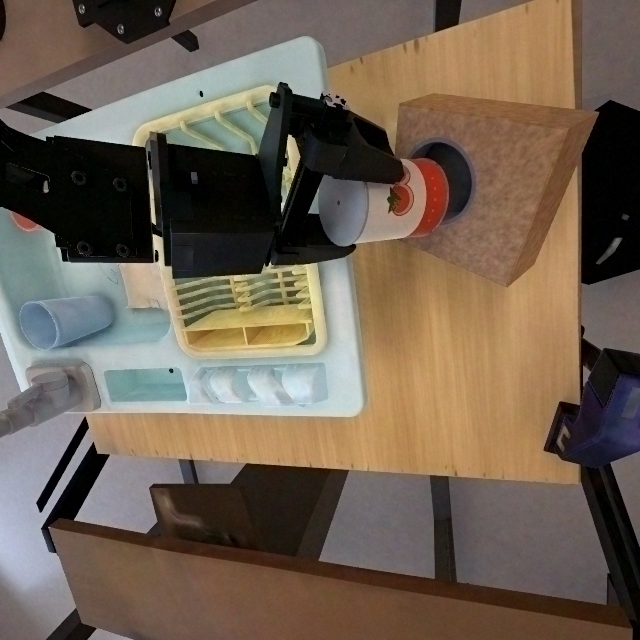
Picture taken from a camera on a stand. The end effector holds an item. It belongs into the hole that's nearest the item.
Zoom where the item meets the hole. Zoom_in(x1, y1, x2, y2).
zoom_in(270, 90, 500, 320)
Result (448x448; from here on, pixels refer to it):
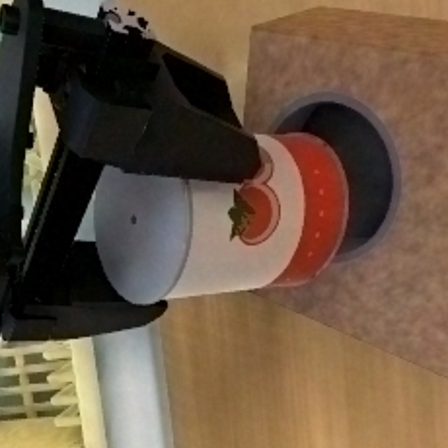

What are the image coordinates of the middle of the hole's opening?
(323, 182)

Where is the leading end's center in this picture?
(289, 212)

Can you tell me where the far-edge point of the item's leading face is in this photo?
(241, 236)

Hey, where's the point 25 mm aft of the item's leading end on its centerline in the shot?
(229, 215)

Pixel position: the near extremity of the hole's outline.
(387, 149)

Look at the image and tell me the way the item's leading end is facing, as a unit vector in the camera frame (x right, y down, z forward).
[0.86, -0.20, 0.47]

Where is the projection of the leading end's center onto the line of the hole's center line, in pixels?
(296, 196)

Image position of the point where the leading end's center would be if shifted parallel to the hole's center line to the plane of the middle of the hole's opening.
(315, 199)

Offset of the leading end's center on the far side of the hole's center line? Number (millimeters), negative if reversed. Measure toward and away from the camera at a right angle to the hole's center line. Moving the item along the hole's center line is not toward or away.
4.9

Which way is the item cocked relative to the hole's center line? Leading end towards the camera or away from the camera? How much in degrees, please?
1° towards

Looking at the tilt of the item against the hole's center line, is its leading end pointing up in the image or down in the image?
down

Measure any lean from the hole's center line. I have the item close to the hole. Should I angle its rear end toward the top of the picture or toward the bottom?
Bottom
